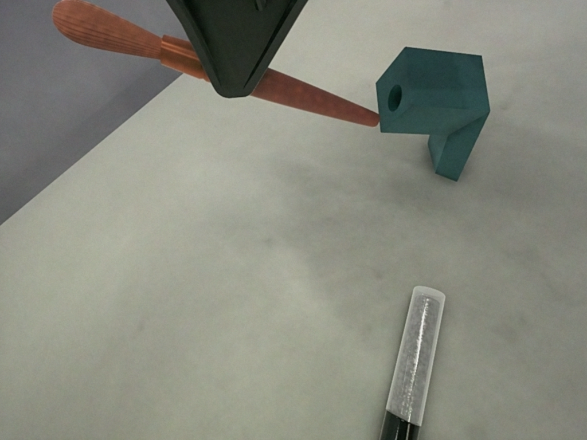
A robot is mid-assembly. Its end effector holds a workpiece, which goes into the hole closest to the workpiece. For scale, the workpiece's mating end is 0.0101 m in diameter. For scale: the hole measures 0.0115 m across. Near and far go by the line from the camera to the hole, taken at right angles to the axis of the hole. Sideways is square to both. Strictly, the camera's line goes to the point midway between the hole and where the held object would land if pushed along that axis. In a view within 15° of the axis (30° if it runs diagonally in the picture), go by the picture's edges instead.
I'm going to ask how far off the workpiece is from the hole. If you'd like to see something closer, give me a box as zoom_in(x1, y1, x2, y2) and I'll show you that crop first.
zoom_in(330, 70, 450, 190)
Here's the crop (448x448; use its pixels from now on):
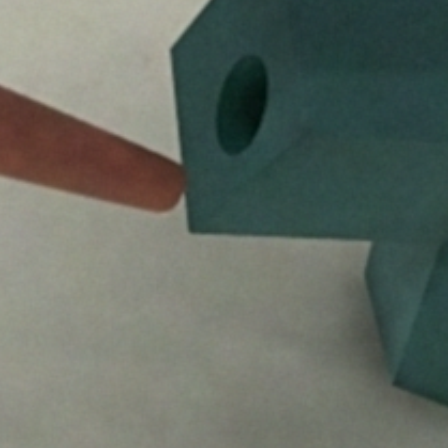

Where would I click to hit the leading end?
(177, 191)

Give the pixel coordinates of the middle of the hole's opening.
(240, 105)

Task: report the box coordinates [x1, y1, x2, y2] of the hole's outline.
[215, 54, 268, 155]

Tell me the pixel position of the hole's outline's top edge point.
(250, 54)

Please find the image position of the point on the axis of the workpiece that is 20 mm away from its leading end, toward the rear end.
(38, 145)

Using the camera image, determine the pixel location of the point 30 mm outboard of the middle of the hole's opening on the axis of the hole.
(10, 89)

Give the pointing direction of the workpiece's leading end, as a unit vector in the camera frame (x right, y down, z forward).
[0.93, 0.16, 0.34]

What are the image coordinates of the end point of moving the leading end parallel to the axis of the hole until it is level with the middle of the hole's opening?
(226, 194)

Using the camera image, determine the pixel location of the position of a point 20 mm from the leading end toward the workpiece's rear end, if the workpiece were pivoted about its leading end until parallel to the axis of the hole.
(27, 184)

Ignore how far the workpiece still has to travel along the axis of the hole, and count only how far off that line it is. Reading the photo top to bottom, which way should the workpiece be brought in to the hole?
Toward the top

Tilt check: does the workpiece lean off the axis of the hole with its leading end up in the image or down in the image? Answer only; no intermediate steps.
Down

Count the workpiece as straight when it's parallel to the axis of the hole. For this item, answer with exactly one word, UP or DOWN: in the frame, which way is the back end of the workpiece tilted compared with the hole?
UP

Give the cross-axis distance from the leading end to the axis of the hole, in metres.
0.0103 m
